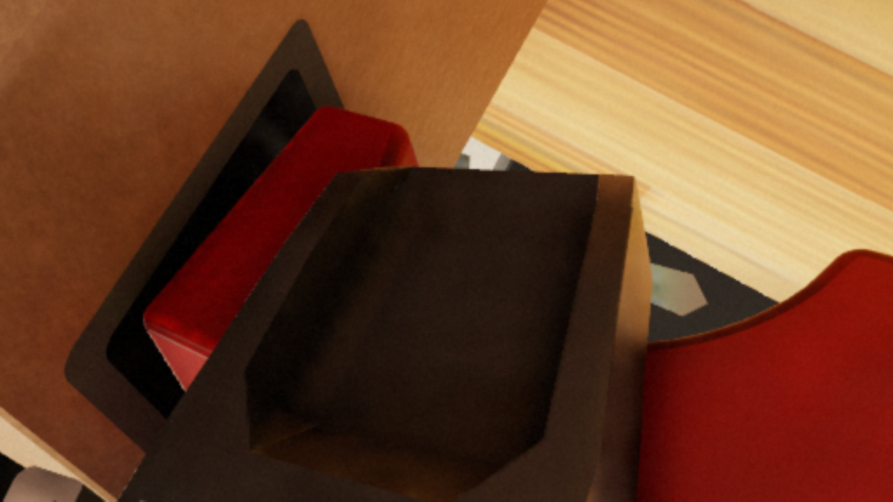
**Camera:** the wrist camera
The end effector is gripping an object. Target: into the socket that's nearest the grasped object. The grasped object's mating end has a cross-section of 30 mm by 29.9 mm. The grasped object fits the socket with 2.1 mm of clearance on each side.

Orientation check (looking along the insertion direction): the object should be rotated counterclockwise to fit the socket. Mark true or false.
True
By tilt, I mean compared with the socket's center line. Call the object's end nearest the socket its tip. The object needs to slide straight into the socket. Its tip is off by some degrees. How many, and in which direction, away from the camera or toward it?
5.9 degrees, away from the camera.
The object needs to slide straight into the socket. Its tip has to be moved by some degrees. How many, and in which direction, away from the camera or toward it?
5.9 degrees, toward the camera.
